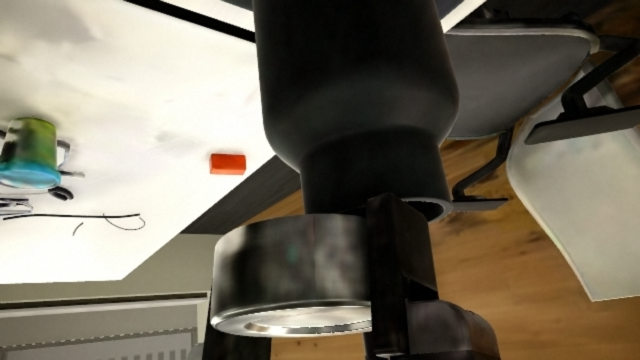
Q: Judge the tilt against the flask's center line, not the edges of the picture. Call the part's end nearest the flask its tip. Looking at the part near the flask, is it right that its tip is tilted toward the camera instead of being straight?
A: No
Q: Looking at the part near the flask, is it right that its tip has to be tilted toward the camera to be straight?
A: Yes
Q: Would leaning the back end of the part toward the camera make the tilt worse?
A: Yes
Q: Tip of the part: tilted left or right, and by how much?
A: Right by 4°
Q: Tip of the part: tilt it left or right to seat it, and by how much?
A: Left by 4°
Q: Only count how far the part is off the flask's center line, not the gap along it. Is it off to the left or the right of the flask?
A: left
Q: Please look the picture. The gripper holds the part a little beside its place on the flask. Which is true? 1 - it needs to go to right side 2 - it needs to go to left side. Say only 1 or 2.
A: 1
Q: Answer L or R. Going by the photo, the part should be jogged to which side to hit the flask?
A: R
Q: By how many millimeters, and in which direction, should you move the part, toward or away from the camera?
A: 12.6 mm away from the camera
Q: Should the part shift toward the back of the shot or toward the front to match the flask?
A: Toward the back
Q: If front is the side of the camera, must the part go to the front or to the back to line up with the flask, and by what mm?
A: To the back, 12.6 mm.
